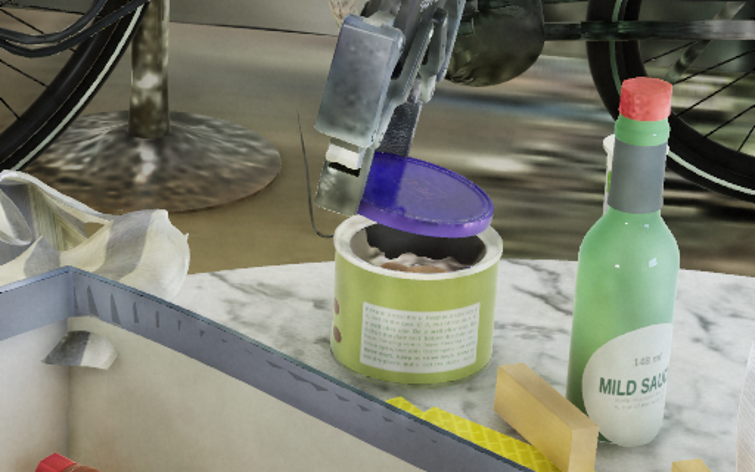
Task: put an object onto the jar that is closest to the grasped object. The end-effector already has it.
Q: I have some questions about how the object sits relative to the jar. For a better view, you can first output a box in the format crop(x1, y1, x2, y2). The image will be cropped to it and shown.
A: crop(250, 130, 570, 450)
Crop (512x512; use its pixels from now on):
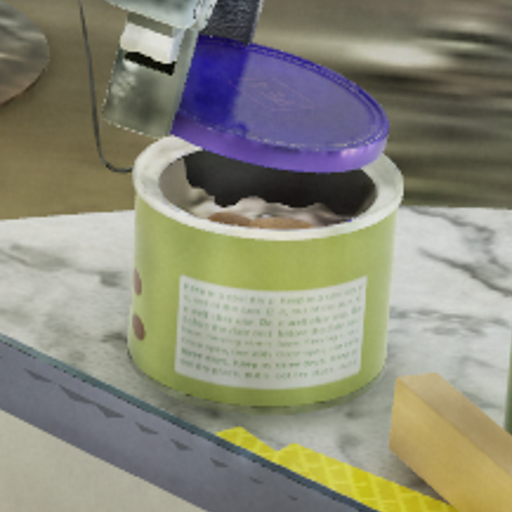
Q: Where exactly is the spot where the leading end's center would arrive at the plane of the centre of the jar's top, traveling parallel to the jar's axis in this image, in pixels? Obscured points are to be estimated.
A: (246, 179)
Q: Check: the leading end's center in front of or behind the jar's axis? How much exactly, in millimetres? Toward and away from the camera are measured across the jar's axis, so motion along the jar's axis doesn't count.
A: In front, 4.6 mm
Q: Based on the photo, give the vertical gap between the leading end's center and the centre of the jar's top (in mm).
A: 22.9 mm
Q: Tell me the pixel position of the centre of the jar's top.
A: (268, 174)
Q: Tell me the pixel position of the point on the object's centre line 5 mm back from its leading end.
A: (254, 97)
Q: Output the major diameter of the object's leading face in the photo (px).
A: 278 px
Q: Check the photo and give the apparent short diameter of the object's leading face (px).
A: 97 px
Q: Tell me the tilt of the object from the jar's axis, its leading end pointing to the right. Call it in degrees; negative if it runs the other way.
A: -12
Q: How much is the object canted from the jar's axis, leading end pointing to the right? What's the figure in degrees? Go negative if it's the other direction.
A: -12
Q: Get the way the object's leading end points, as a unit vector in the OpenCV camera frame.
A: [-0.25, 0.90, 0.36]
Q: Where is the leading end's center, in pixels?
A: (250, 112)
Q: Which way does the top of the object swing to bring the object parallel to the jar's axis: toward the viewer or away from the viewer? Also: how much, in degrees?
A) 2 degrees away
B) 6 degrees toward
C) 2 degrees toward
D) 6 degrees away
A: C
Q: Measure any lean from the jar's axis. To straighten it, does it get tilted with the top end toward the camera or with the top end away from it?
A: Top toward
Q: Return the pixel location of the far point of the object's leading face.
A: (252, 63)
